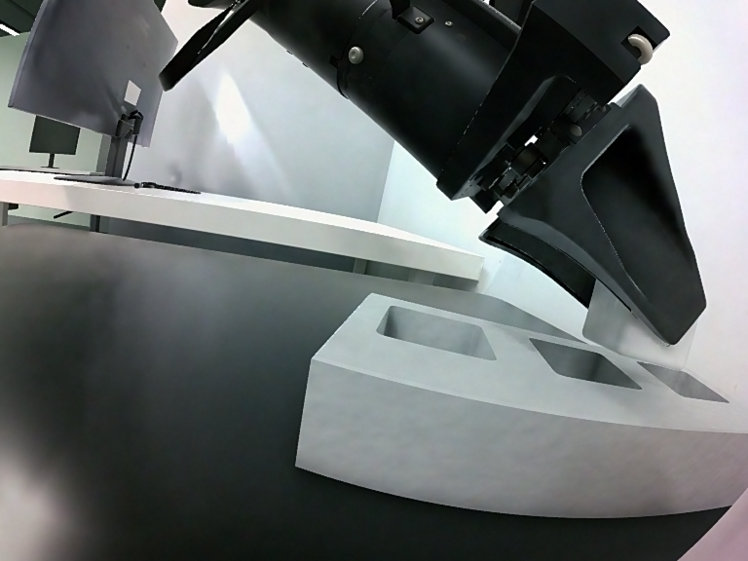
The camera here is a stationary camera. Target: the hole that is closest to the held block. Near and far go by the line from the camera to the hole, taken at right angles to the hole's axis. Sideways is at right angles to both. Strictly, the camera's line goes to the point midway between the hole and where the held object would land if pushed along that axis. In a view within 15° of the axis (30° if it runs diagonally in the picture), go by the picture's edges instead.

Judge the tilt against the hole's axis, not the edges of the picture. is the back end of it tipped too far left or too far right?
left
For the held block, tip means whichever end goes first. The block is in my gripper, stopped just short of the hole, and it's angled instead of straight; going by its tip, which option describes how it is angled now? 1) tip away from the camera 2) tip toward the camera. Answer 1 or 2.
2
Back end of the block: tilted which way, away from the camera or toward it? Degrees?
Away from the camera, 6°
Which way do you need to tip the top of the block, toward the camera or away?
toward
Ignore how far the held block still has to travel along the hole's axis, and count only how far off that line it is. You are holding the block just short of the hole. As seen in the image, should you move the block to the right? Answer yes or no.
No
